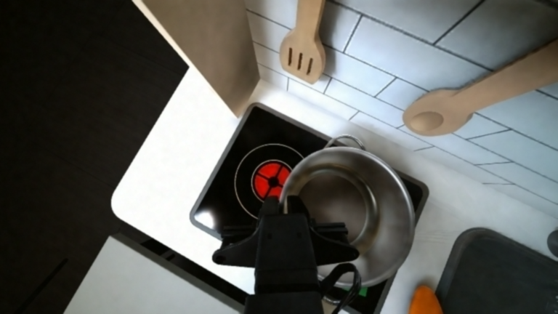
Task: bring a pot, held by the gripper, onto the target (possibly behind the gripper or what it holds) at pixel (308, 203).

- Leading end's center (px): [330, 209]
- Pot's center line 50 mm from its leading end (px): [345, 211]
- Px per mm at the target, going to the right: 0.7
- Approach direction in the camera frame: [0.02, 0.13, 0.99]
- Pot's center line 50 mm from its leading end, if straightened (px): [344, 218]
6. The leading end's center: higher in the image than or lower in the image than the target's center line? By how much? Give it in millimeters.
Lower, 3 mm
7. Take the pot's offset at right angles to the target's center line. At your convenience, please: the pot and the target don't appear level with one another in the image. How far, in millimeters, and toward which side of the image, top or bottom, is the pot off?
Toward the bottom, 3 mm
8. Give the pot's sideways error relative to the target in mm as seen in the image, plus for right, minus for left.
+22 mm
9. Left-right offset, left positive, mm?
-22 mm
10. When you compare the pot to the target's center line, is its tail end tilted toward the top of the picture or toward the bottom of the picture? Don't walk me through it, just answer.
Up
